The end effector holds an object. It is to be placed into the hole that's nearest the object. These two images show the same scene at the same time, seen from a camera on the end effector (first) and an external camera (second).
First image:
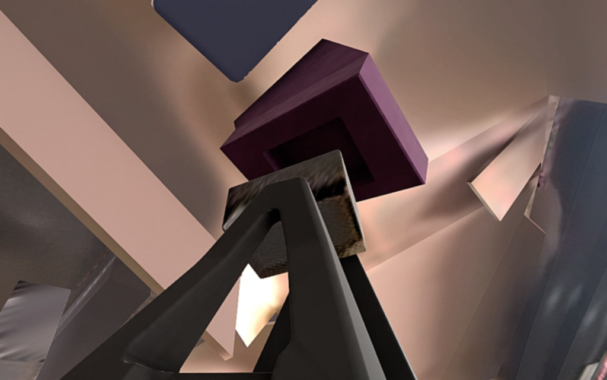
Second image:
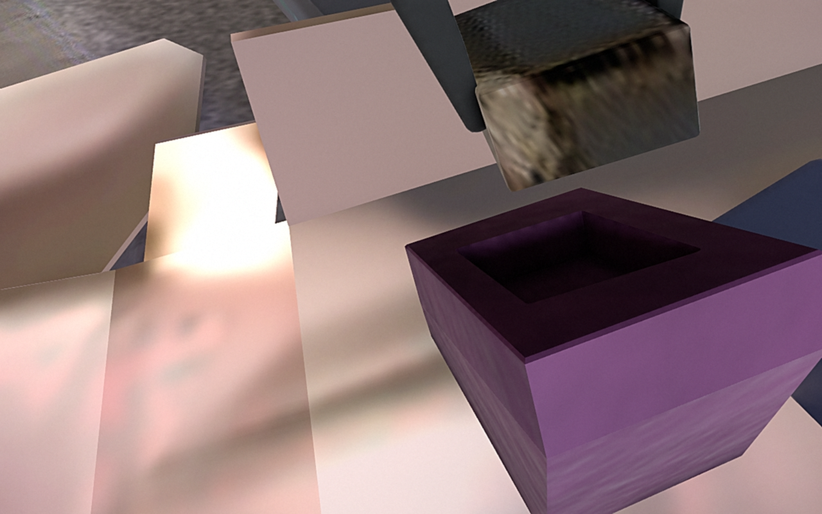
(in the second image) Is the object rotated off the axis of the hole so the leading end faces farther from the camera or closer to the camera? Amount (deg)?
farther, 20°
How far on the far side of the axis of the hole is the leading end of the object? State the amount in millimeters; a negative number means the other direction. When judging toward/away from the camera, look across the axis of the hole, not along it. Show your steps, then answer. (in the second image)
The second image: leading end at (566, 117), hole at (560, 249)
The first image: leading end at (296, 199), hole at (317, 166)
Let g be the gap along the axis, d the offset away from the second image's camera, and s the offset to the right in the second image
s ≈ 6.1 mm
In the second image it looks 25.4 mm out along the axis: 0.94 g + 0.33 d - 0.01 s = 25.4
In the first image it looks -1.7 mm across the axis (right is positive): -0.86 d - 0.5 s = -1.7
Solving: g = 27.6 mm, d = -1.6 mm
Answer: -1.6
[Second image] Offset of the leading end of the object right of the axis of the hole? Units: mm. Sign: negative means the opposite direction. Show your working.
Leading end at (566, 117), hole at (560, 249)
Gap along the axis ≈ 27.6 mm
Pushed straight in, it lands at (589, 246)
Its miss has a component of 29.5 px right
Scale that way ≈ 4.86 px/mm
Offset = 29.5 / 4.86 = 6.1 mm
Answer: 6.1
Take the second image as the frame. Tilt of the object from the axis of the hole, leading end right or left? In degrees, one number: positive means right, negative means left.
1
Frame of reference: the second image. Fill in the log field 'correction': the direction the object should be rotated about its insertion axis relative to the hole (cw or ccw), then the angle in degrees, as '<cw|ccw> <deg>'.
ccw 14
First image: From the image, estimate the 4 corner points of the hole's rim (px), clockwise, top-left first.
(258, 154), (339, 116), (381, 179), (300, 203)
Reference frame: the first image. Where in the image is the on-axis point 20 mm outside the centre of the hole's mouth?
(302, 196)
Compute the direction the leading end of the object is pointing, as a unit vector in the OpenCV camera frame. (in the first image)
[-0.02, -0.67, 0.74]
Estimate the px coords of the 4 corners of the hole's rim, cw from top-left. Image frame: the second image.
(454, 249), (578, 208), (702, 249), (533, 309)
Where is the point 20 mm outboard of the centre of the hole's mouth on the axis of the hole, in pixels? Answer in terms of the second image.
(542, 159)
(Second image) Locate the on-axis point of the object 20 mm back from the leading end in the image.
(545, 19)
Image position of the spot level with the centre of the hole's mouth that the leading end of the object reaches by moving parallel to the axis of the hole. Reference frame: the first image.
(317, 155)
